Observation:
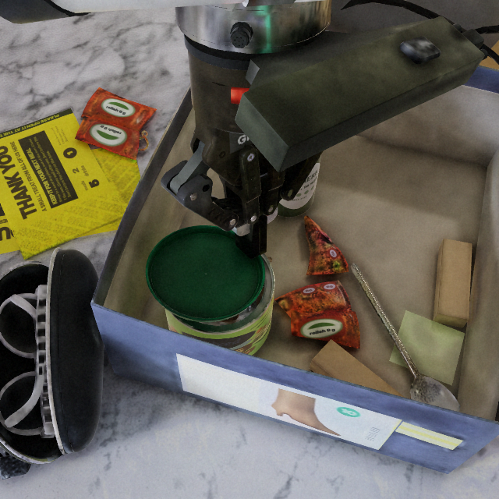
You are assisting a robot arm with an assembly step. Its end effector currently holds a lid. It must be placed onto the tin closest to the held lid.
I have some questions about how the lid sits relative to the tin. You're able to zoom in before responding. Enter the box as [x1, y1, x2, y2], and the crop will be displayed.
[100, 140, 360, 400]
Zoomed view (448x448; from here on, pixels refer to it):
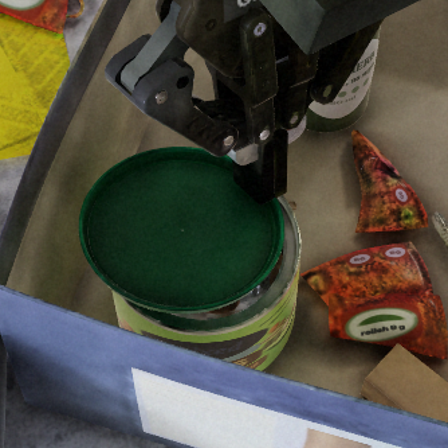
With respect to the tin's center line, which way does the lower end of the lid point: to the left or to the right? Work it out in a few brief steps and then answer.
Lower end at [182, 231]
10 mm back along its center line: [182, 217]
If it were straight, that would be at [181, 220]
The difference has a component of 1.9 px to the right
At about 2.37 px/mm, that's 1.9 / 2.37 = 0.8 mm
Its top leans asin(0.8 / 10) = 5° that way, so its lower end points to the left
Answer: Left
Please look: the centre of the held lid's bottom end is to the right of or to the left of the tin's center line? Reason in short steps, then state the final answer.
Lower end at [182, 231], tin at [203, 242]
Gap along the axis ≈ 10.0 mm
Pushed straight on, it lands at [183, 243]
Its miss has a component of 20.3 px to the left
Scale that way ≈ 2.29 px/mm
Offset = 20.3 / 2.29 = 8.9 mm
Answer: Left
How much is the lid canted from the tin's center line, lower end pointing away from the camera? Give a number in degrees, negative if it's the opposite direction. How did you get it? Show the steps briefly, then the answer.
If it were straight, the lid would be seen about 30° from end-on
It's seen about 37° from end-on
Its top leans 37 - 30 = 7° further from the camera, so its lower end points nearer to the camera
Answer: -7
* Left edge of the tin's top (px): [103, 248]
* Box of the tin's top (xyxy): [104, 159, 301, 332]
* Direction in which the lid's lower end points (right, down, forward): [-0.09, 0.63, 0.77]
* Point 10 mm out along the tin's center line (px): [202, 231]
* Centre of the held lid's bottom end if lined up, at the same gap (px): [202, 231]
